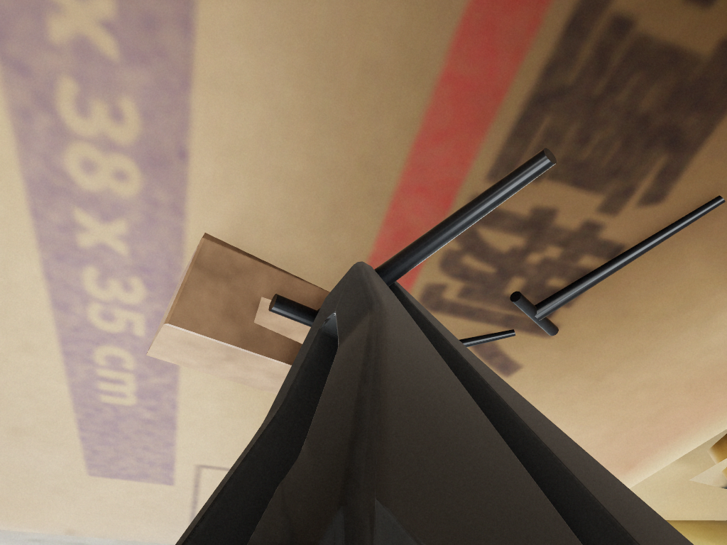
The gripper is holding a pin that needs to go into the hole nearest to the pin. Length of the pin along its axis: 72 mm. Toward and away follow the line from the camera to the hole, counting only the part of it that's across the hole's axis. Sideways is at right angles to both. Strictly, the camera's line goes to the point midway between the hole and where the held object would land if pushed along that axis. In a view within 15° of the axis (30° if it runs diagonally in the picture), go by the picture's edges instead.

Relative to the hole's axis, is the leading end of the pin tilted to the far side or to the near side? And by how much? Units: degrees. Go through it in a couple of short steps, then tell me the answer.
Leading end at x=317, y=324
50 mm back along its center line: x=443, y=232
If it were straight, that would be at x=443, y=233
The difference has a component of 0.7 px to the far side
At about 3.22 px/mm, that's 0.7 / 3.22 = 0.2 mm
Its back end leans asin(0.2 / 50) = 0° that way
Final answer: 0°
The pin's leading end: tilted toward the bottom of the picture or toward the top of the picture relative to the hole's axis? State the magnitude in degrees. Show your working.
Leading end at x=317, y=324
50 mm back along its center line: x=443, y=232
If it were straight, that would be at x=443, y=233
The difference has a component of 0.6 px toward the top of the picture
At about 5.5 px/mm, that's 0.6 / 5.5 = 0.1 mm
Its back end leans asin(0.1 / 50) = 0° that way
Final answer: 0°
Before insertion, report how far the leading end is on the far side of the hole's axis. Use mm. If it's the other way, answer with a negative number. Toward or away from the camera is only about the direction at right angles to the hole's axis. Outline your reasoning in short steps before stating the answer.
Leading end at x=317, y=324, hole at x=312, y=330
Gap along the axis ≈ 0.4 mm
Pushed straight in, it lands at x=316, y=325
Its miss has a component of 6.2 px to the far side
Scale that way ≈ 3.16 px/mm
Offset = 6.2 / 3.16 = 2.0 mm
Final answer: 2.0
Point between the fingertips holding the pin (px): x=359, y=289
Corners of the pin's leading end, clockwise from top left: x=271, y=298, x=361, y=334, x=359, y=348, x=267, y=313
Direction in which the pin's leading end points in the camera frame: [-0.54, 0.42, 0.73]
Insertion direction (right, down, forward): [-0.54, 0.42, 0.73]
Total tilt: 0°
